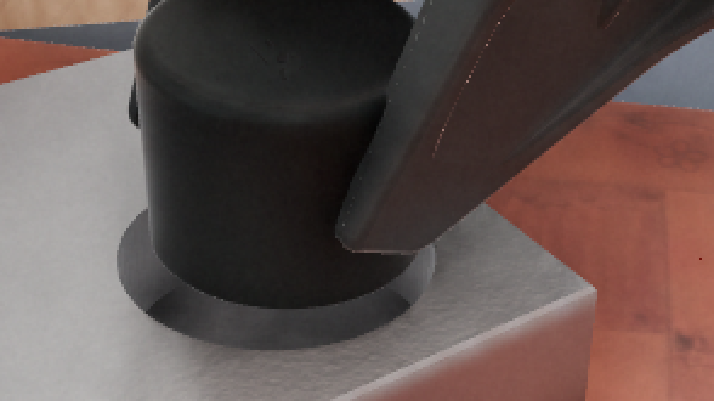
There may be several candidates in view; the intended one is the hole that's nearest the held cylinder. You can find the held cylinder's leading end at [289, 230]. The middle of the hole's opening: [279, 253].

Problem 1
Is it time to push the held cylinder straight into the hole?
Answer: Yes. It's lined up and straight, so slide it straight in.
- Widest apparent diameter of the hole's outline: 318 px
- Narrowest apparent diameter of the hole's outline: 181 px
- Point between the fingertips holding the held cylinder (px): [267, 183]
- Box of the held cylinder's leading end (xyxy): [150, 157, 423, 311]
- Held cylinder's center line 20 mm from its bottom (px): [285, 69]
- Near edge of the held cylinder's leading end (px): [292, 311]
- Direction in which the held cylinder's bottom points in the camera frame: [-0.14, 0.78, 0.61]
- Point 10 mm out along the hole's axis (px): [277, 176]
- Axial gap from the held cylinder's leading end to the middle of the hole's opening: 2.0 mm
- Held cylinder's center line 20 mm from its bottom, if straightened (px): [285, 69]
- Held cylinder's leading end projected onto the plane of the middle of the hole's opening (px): [290, 245]
